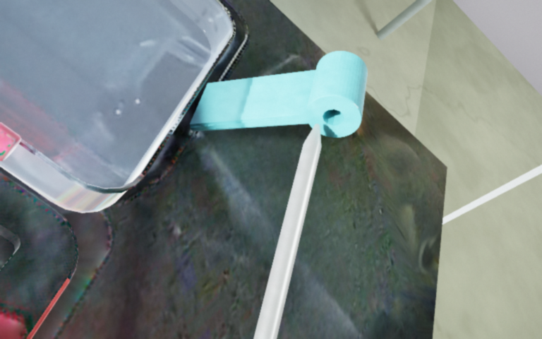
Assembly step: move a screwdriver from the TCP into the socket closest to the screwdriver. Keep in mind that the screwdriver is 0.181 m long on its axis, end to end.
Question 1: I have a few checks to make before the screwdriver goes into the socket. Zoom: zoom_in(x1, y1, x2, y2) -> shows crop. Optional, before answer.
zoom_in(280, 80, 400, 200)
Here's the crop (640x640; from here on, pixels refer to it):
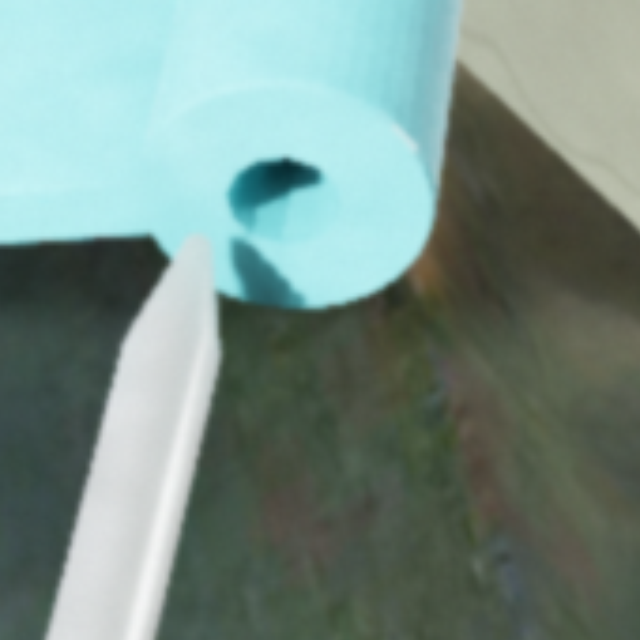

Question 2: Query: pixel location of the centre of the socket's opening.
[284, 201]

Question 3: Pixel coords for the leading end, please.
[198, 242]

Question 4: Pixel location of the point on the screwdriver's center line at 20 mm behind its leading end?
[126, 522]

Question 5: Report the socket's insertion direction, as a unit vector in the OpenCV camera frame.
[0.20, -0.73, 0.66]

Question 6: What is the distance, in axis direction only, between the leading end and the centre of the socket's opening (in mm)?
3.2 mm

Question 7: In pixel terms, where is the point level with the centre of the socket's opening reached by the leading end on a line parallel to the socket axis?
[206, 206]

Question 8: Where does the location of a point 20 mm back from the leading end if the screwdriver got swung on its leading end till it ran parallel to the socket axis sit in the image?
[146, 493]

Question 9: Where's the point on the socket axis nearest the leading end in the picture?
[277, 238]

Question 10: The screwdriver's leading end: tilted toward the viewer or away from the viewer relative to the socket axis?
toward

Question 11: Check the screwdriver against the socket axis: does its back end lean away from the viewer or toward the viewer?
away

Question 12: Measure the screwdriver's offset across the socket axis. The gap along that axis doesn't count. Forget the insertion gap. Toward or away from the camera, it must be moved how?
Toward the camera

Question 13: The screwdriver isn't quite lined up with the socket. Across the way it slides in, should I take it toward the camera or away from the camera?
toward

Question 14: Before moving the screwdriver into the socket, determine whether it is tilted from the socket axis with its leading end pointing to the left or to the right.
right

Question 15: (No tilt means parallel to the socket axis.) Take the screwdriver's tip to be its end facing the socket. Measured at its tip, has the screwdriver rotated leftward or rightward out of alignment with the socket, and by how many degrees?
Rightward, 2°
